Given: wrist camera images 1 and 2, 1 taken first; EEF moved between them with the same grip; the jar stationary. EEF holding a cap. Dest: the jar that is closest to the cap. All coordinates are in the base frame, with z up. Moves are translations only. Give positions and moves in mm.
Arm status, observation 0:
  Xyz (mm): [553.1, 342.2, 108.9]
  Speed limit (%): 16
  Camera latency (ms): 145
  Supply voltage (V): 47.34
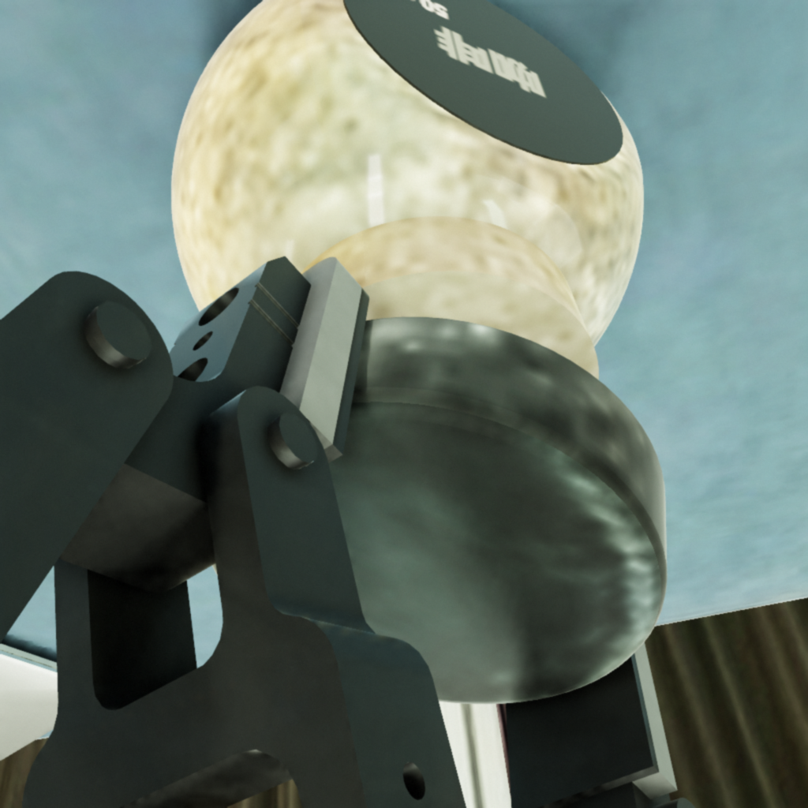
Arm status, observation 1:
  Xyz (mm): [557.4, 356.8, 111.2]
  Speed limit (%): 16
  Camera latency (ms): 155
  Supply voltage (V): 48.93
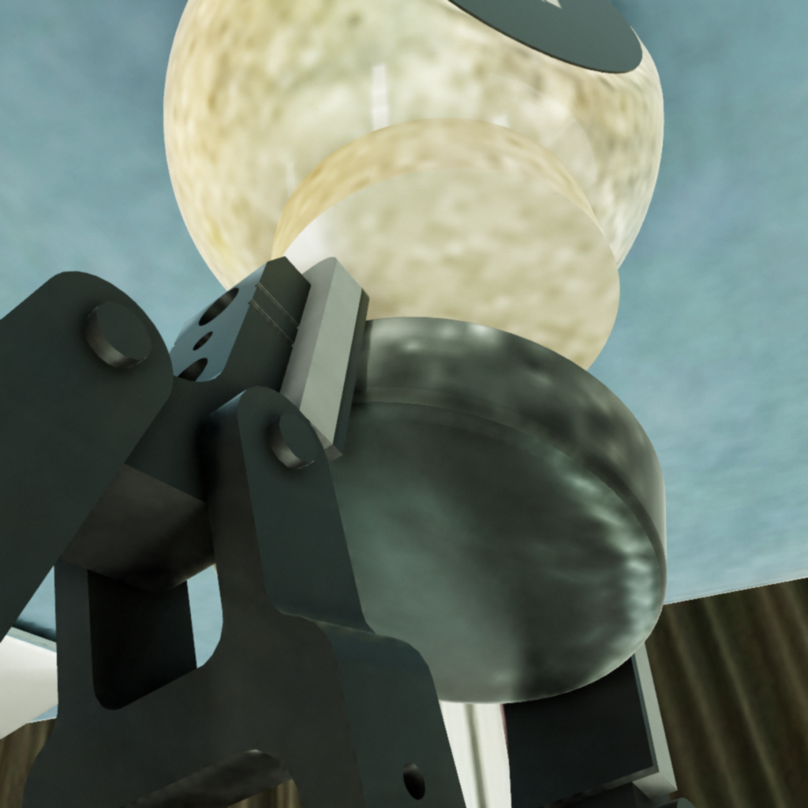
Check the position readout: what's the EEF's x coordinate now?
557.4 mm

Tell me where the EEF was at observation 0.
[553.1, 342.2, 108.9]

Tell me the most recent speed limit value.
16%

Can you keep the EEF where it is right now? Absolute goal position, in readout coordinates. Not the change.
[557.4, 356.8, 111.2]
